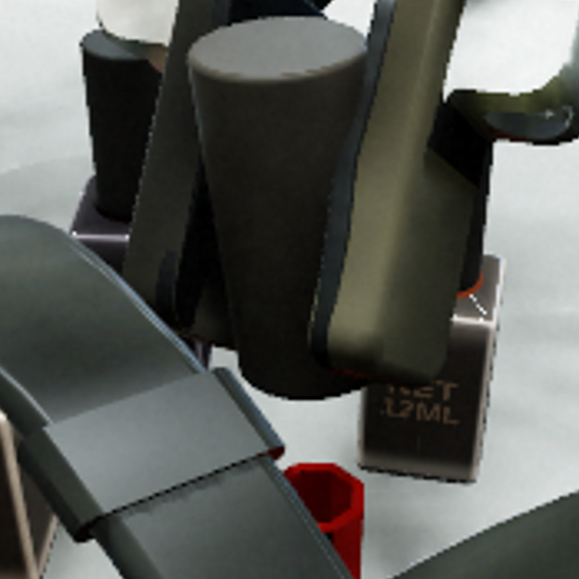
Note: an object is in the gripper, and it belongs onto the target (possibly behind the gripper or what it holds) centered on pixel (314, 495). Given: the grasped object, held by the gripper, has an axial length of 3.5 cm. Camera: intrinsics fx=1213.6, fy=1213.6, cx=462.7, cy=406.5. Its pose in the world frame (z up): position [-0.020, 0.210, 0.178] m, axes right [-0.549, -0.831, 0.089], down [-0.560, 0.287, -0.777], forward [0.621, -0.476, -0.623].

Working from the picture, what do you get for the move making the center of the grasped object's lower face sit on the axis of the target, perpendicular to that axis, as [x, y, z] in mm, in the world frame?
[0.1, 0.0, 0.0]
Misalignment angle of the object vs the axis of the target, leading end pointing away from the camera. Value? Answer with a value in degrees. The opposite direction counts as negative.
-3
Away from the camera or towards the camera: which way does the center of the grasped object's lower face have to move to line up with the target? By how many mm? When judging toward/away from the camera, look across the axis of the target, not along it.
0.1 mm away
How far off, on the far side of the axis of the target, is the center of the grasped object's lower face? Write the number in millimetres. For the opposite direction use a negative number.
-0.1
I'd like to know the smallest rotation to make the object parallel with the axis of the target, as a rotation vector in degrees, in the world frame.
[4, -6, 0]
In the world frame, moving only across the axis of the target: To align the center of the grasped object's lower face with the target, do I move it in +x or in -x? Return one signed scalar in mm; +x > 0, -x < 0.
0.1
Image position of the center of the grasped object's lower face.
x=316, y=357
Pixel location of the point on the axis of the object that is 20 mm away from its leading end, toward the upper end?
x=296, y=191
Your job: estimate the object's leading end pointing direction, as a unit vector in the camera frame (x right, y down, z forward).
[0.03, 0.81, 0.59]
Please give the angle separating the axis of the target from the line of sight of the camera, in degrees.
47
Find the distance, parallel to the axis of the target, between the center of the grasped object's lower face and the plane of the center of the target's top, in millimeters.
20.7 mm
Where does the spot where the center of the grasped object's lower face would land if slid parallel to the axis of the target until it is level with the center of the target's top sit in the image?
x=314, y=496
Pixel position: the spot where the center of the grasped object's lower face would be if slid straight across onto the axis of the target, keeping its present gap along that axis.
x=316, y=357
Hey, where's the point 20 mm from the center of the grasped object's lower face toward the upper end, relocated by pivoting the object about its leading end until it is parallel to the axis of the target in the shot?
x=319, y=196
